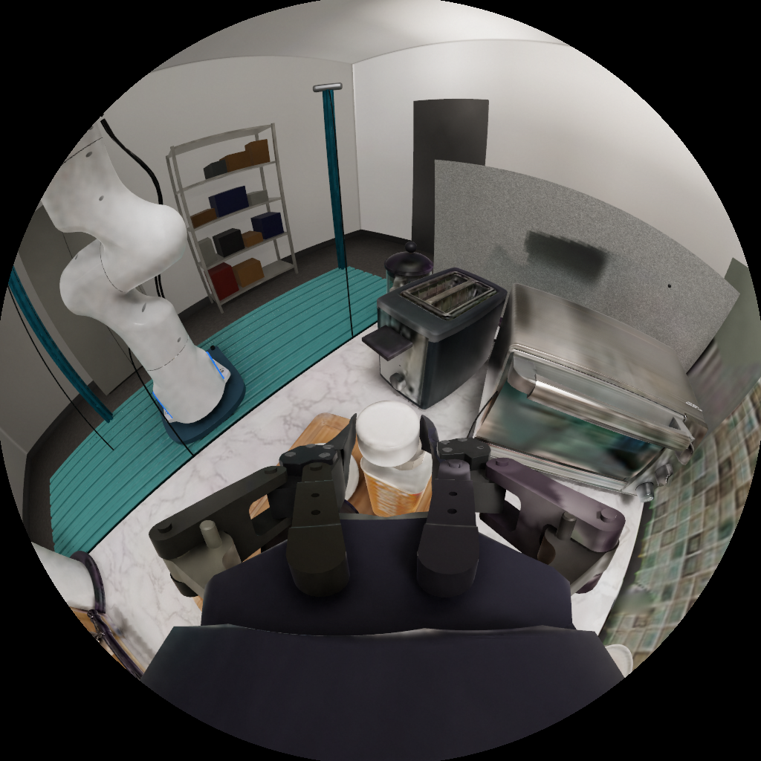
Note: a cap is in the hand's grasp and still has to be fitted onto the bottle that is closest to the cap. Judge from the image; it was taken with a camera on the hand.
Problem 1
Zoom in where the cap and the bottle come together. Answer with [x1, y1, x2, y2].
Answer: [340, 390, 470, 520]
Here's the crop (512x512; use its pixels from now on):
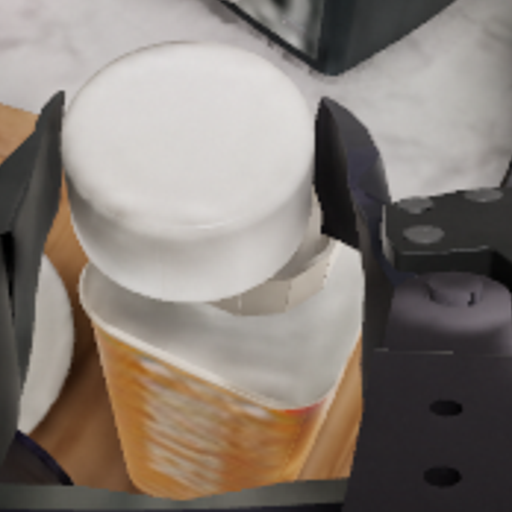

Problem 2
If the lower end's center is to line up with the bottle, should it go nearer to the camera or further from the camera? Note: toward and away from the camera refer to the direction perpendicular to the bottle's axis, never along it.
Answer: further

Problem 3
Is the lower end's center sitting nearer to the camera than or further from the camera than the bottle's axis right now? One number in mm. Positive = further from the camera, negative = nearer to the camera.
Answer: -14

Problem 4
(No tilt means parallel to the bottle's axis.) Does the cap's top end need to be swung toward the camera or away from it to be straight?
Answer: The top end needs to be swung toward the camera.

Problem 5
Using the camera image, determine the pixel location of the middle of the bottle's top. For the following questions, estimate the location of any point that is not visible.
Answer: [257, 201]

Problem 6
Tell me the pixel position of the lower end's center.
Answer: [191, 203]

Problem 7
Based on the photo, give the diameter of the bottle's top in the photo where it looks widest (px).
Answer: 182

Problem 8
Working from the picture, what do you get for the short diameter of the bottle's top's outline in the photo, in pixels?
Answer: 156

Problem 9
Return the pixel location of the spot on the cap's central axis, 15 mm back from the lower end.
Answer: [189, 150]

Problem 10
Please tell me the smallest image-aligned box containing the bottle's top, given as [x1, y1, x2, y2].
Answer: [167, 127, 348, 283]

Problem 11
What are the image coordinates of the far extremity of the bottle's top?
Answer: [260, 125]

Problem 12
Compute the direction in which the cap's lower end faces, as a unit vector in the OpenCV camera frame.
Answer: [0.04, 0.76, 0.65]

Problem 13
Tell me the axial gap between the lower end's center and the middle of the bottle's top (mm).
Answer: 23

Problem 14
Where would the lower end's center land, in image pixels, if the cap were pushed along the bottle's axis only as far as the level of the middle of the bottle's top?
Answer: [191, 259]
